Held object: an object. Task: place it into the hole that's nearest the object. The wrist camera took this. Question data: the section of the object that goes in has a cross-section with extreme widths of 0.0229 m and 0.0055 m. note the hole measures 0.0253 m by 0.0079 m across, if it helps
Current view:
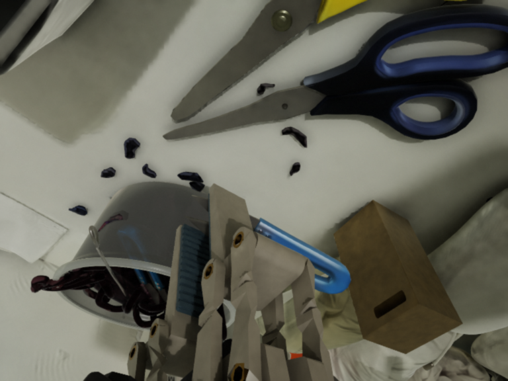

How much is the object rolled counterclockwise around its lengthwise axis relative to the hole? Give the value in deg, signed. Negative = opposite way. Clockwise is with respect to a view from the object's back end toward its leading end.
11
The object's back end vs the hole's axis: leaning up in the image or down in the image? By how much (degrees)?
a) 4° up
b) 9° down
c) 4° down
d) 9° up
a
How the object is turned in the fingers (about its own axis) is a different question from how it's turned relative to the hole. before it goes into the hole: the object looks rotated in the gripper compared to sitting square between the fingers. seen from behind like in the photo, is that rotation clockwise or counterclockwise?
counterclockwise
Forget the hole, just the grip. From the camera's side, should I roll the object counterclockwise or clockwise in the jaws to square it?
clockwise
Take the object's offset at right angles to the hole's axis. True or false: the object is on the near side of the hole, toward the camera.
False
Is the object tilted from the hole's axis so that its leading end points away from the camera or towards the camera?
towards
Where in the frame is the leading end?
[347, 285]
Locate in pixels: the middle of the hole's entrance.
[389, 304]
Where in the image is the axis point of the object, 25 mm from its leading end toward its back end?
[313, 268]
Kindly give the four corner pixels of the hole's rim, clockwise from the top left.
[373, 308], [402, 289], [407, 300], [376, 319]
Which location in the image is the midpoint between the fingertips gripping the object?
[210, 218]
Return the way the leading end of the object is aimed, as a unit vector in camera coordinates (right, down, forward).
[0.85, 0.47, 0.21]
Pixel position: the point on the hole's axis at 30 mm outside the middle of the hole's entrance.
[355, 290]
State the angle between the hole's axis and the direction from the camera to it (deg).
42
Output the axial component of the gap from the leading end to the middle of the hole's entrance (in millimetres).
34.5
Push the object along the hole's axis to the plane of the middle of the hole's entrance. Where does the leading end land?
[386, 302]
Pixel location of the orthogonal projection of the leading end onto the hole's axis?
[350, 287]
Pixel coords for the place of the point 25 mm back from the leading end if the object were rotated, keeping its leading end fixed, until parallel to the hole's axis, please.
[315, 272]
